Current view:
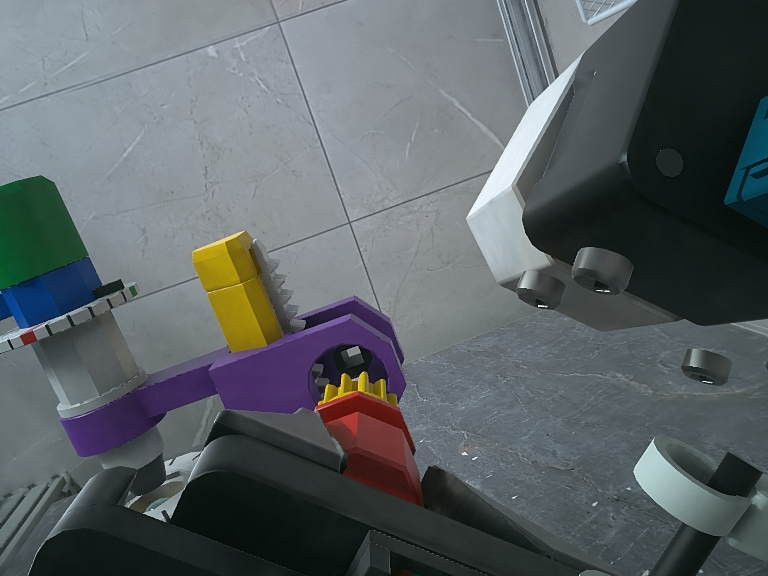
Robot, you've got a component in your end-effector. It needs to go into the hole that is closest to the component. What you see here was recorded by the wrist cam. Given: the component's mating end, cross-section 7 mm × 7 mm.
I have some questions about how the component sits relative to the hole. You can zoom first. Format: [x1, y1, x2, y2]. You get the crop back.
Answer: [300, 320, 410, 430]
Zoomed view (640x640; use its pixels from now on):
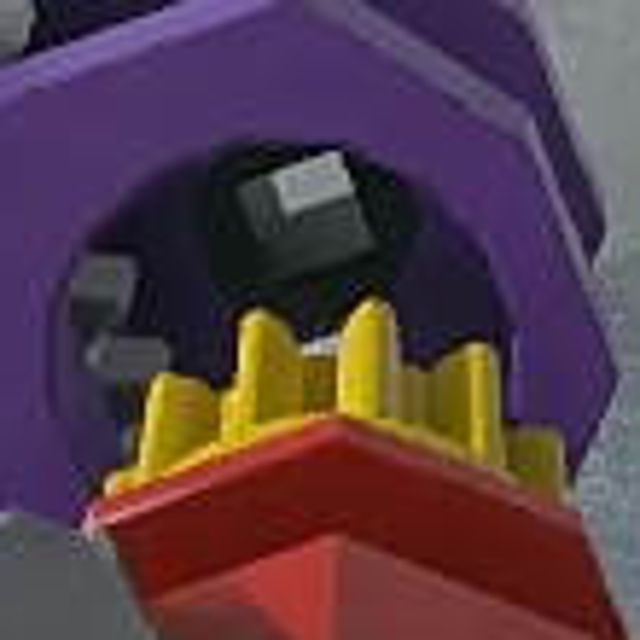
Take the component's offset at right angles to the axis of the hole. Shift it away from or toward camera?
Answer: Toward
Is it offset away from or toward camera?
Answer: Away
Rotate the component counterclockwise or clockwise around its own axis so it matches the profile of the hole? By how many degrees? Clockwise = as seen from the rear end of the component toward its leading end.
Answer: clockwise, 1°
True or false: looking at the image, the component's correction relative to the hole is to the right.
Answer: False
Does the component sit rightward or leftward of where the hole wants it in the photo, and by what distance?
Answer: Rightward, 3.7 mm
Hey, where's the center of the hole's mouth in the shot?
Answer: (305, 218)
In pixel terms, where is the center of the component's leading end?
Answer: (345, 366)
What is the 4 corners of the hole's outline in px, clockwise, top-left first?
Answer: (234, 186), (338, 151), (376, 250), (272, 285)
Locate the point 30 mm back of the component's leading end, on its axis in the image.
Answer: (338, 571)
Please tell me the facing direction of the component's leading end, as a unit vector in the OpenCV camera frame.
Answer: [-0.02, -0.24, 0.97]
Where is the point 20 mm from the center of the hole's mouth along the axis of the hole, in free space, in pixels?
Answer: (290, 323)
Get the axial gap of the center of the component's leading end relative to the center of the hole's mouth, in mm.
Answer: 22.5 mm
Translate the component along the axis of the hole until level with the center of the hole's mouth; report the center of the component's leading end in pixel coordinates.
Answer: (357, 245)
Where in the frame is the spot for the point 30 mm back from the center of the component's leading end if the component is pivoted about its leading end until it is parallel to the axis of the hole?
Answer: (326, 565)
